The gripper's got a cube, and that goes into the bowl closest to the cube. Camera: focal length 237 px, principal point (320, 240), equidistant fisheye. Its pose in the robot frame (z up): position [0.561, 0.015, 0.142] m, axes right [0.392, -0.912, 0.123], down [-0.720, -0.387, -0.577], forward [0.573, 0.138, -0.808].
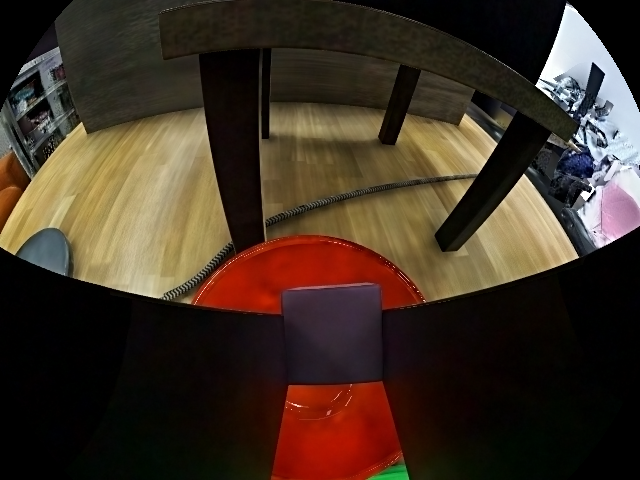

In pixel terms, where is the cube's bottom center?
(335, 321)

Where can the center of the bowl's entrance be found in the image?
(318, 353)

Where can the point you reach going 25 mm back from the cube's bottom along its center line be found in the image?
(332, 339)

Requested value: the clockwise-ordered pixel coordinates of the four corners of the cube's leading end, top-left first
(297, 286), (369, 282), (372, 354), (301, 357)

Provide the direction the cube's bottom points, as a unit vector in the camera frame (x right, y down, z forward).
[0.09, 0.16, 0.98]

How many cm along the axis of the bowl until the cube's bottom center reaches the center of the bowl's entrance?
Hard to tell when looking along the axis: probably 0.40 to 1.50 cm. A side view would help.

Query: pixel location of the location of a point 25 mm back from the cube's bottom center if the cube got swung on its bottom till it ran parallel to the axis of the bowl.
(352, 294)

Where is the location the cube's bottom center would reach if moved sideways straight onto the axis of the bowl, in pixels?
(321, 349)

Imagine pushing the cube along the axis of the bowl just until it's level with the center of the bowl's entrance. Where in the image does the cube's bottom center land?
(330, 328)

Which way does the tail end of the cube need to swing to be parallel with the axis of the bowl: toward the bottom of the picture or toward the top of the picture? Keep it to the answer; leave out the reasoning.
Up

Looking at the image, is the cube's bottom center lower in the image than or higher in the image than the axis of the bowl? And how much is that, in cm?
Higher, 1.03 cm

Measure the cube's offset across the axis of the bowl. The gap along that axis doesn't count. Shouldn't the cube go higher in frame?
No

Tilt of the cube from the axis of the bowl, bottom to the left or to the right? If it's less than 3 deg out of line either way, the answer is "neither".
Right

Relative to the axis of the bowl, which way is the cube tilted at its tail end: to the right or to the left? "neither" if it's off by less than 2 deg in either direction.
Left

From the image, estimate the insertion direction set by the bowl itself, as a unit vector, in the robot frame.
[0.00, 0.00, -1.00]

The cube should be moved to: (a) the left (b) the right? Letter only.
a

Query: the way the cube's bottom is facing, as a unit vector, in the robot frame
[0.48, -0.01, -0.87]

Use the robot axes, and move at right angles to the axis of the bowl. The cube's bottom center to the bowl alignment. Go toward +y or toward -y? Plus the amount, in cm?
+y, 0.04 cm
